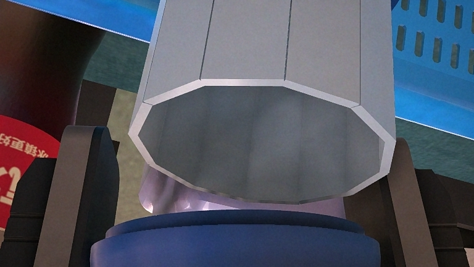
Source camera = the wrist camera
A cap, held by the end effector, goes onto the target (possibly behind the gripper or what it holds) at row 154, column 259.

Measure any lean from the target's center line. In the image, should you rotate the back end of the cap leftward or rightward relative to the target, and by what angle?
Leftward, 7°
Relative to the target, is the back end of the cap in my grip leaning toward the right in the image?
Yes
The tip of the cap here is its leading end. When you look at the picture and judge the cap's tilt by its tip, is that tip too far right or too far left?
The tip is too far left.
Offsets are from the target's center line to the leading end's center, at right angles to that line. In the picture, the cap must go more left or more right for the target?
More right
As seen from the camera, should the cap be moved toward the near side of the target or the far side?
near
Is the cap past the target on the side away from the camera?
Yes
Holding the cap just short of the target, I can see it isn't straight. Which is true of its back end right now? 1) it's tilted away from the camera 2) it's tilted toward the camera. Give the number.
1
